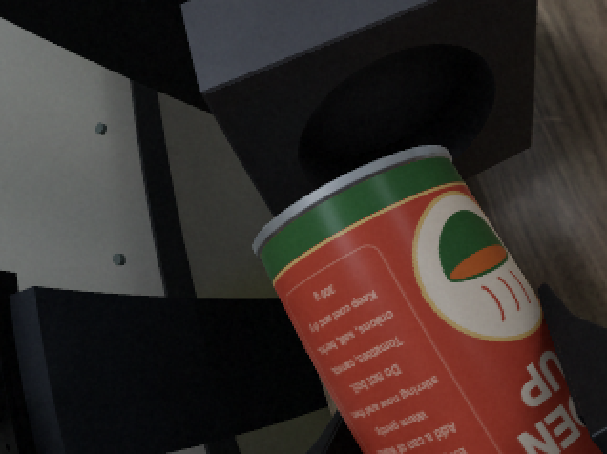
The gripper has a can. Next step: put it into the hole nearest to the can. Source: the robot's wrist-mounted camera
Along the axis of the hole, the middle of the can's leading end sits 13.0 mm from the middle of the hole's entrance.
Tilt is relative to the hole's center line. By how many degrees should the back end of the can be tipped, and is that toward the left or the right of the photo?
2°, toward the left.

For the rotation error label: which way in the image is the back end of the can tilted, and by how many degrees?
Right, 2°

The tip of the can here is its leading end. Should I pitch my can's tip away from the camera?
Yes.

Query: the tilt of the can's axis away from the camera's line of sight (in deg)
76

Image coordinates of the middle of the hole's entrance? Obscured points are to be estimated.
[402, 129]

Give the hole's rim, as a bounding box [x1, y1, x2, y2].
[298, 43, 495, 198]

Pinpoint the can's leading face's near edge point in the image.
[332, 180]

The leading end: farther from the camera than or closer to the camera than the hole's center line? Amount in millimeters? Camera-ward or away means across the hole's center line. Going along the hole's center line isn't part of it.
5.6 mm farther

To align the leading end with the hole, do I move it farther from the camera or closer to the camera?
Closer

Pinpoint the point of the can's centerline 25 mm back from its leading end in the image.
[391, 274]

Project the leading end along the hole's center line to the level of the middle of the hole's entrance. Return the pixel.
[338, 173]

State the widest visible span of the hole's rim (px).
216

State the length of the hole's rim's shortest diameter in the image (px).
128

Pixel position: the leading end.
[353, 204]
